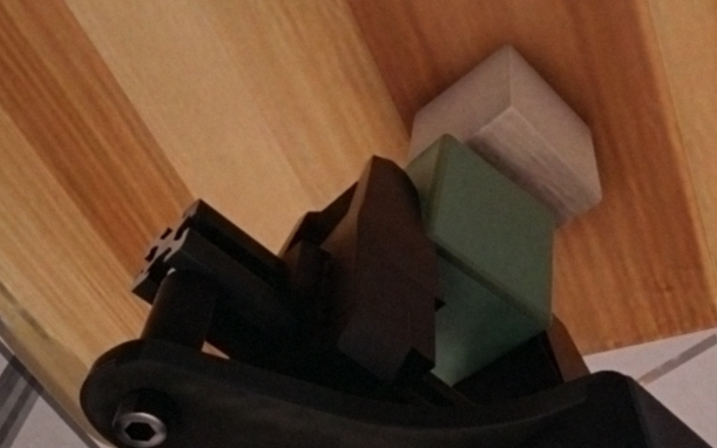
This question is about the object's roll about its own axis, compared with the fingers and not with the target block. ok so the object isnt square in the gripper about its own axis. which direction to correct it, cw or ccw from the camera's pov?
cw
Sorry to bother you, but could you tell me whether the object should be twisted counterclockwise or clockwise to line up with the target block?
Clockwise
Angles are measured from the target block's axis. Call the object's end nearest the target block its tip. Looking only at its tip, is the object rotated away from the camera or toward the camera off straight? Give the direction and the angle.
Toward the camera, 4°
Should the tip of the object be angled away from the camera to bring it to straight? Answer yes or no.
yes
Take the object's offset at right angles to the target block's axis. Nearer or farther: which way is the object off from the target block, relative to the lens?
Nearer
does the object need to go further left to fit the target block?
no
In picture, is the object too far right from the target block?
No
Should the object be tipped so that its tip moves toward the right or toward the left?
Its tip should move toward the left.
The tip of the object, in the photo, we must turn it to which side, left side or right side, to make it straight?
left
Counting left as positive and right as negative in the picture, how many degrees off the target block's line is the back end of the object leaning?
4°
